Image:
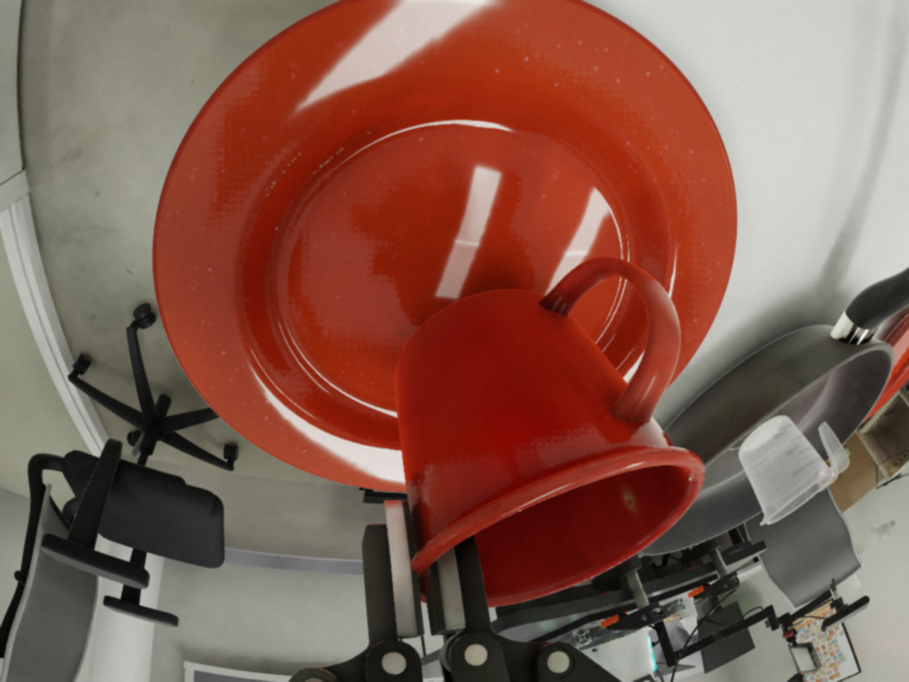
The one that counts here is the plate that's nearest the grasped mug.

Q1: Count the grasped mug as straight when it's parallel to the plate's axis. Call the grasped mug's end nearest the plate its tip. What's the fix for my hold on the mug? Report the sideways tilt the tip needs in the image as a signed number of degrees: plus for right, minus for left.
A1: 5°
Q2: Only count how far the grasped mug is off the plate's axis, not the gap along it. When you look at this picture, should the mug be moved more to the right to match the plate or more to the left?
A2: left
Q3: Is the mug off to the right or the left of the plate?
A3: It's off to the right.
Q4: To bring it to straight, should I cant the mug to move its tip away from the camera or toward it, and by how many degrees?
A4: Tip toward the camera, 2°
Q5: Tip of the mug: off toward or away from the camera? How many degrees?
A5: Away, 2°
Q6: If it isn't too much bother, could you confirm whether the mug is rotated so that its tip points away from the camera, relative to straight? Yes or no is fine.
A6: Yes
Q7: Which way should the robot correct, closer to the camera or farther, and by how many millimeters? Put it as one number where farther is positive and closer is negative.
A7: -12.2 mm
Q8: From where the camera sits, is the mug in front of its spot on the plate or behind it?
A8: behind
